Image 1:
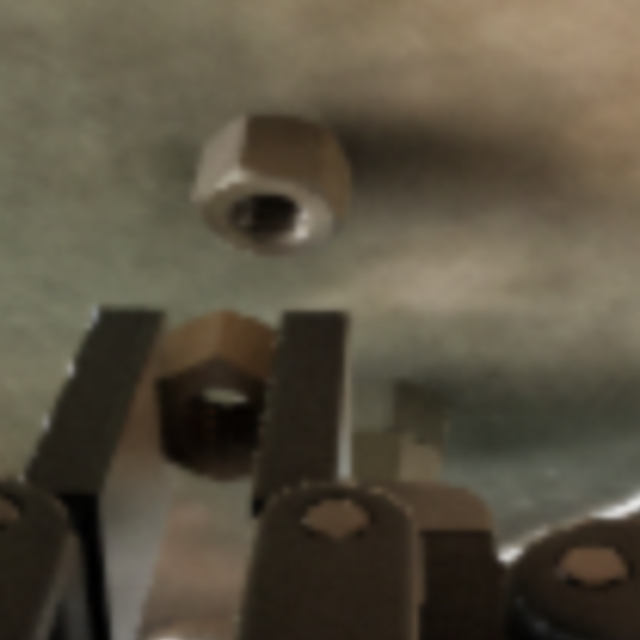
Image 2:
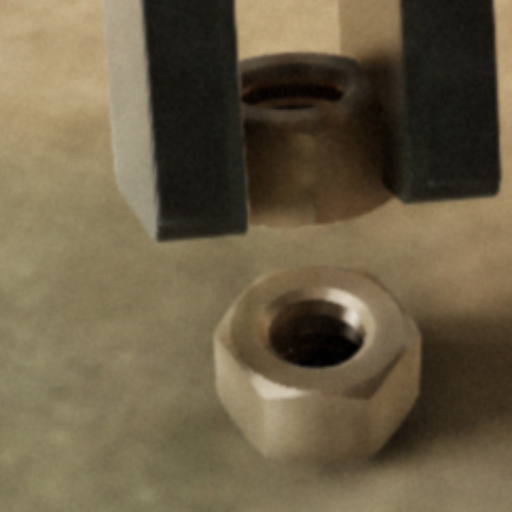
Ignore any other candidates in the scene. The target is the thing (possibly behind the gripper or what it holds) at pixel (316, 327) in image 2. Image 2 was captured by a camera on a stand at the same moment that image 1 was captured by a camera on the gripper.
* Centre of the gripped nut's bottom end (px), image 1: (228, 370)
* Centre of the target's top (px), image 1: (268, 219)
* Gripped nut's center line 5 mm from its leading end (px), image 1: (223, 401)
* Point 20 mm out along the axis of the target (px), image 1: (243, 380)
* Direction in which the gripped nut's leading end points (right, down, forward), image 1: [0.06, -0.45, 0.89]
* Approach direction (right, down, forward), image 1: [0.11, -0.73, 0.67]
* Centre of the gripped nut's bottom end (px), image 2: (294, 190)
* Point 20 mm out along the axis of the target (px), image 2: (315, 152)
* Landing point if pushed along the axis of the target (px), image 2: (296, 345)
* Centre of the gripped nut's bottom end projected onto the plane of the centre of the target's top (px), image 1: (251, 227)

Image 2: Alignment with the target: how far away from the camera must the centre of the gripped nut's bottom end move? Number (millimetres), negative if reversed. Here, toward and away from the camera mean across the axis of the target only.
+2

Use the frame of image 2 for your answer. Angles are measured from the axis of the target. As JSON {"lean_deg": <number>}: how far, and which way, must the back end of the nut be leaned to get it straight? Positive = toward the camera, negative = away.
{"lean_deg": 20.7}

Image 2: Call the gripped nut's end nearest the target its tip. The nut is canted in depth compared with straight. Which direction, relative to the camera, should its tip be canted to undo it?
Away from the camera

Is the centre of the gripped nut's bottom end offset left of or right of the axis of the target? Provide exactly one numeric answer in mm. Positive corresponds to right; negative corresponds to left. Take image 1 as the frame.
-2

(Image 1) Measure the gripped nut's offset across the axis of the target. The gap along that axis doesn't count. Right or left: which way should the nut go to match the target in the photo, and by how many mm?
Right, 2 mm
